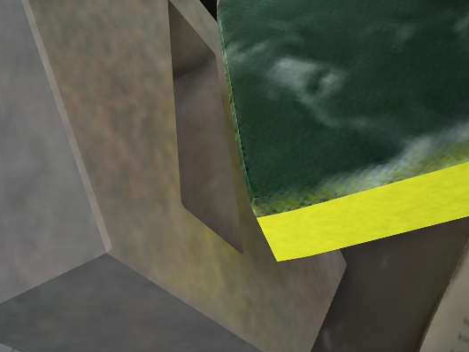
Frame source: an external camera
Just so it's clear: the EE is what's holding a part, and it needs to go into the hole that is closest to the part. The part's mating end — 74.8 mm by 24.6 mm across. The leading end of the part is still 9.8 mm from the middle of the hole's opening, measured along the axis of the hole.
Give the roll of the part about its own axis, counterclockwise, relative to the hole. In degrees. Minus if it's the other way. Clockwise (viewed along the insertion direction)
-0.8
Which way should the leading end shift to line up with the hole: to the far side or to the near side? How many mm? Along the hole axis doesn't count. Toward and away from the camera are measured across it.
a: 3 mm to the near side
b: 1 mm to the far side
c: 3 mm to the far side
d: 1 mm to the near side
c
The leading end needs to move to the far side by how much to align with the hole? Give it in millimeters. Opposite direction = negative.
3
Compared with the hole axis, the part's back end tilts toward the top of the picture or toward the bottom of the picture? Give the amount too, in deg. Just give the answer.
down, 10.6 deg
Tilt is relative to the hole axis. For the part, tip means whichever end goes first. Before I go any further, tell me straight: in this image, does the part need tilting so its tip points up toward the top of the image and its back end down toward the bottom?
No
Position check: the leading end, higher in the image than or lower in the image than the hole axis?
lower
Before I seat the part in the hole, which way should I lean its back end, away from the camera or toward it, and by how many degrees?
Toward the camera, by 9.9 degrees.
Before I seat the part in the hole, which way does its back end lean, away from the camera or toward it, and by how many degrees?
Away from the camera, by 9.9 degrees.
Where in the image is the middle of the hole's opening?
[202, 114]
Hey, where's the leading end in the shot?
[240, 119]
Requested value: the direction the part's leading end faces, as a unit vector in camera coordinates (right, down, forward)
[-0.93, 0.27, 0.25]
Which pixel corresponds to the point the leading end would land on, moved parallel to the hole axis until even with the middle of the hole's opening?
[208, 136]
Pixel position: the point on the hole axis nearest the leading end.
[233, 97]
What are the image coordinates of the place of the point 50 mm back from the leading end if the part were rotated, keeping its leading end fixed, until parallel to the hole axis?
[436, 13]
